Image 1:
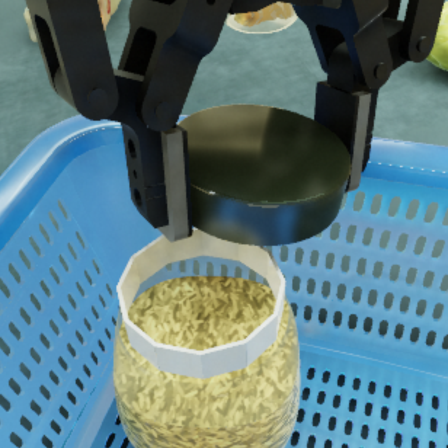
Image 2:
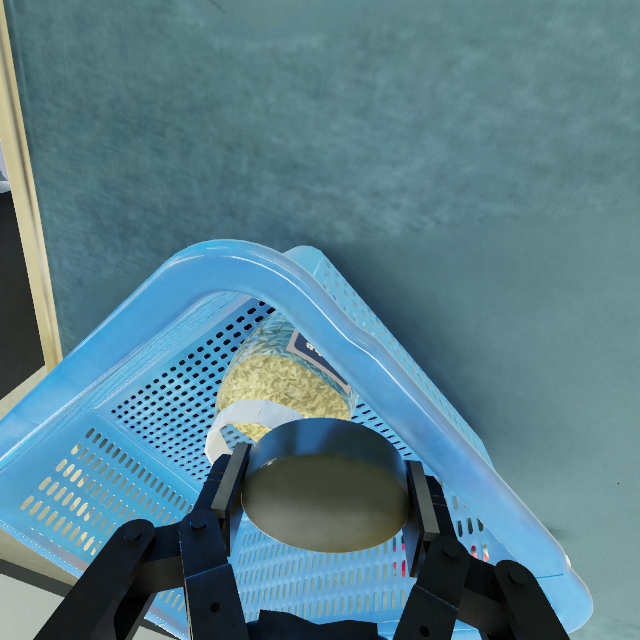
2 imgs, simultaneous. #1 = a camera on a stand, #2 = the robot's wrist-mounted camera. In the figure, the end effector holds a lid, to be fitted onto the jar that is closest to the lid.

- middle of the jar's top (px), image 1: (200, 284)
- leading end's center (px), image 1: (253, 190)
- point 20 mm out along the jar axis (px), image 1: (196, 242)
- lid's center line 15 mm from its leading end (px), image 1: (258, 154)
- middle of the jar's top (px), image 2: (259, 462)
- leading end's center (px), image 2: (326, 470)
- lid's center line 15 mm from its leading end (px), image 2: (324, 504)
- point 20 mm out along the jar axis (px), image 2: (244, 500)
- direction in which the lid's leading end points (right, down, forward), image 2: [0.08, -0.54, 0.84]
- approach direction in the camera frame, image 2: [0.21, -0.53, 0.82]
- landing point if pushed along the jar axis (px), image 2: (331, 448)
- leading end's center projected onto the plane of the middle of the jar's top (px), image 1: (253, 213)

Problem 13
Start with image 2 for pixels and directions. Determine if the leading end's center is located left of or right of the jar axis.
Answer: right

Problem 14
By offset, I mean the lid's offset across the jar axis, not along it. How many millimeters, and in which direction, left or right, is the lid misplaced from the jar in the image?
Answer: 29.5 mm, right

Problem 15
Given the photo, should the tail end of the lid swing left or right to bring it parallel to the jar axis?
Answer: left

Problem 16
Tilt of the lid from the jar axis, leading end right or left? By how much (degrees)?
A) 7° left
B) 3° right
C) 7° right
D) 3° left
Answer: A

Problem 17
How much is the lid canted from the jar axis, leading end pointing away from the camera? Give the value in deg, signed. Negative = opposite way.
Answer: 2

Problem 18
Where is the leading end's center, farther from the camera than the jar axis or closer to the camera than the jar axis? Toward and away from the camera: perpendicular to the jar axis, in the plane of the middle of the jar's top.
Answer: closer

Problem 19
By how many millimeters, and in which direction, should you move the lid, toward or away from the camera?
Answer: 27.2 mm away from the camera

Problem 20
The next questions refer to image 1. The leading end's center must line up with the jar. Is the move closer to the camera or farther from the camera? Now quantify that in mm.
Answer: closer, 34.9 mm

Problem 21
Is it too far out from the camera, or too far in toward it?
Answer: Too far out from the camera, 34.9 mm.
